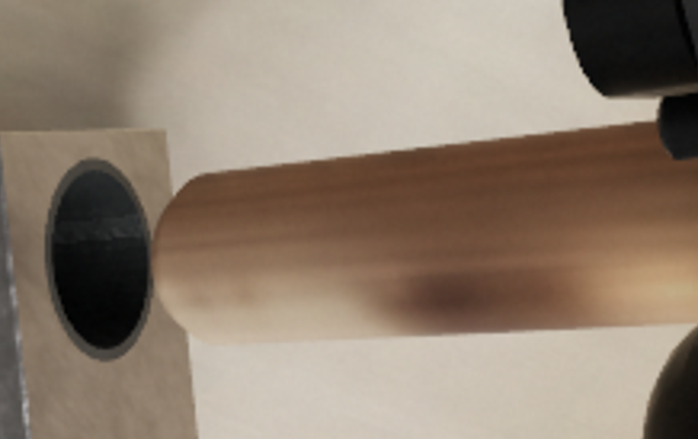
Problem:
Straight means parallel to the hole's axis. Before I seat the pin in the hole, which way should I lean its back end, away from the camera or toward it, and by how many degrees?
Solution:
Away from the camera, by 13 degrees.

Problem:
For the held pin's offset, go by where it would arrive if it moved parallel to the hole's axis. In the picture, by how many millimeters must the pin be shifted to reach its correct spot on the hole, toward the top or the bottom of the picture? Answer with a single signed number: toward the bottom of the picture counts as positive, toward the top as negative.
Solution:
-2 mm
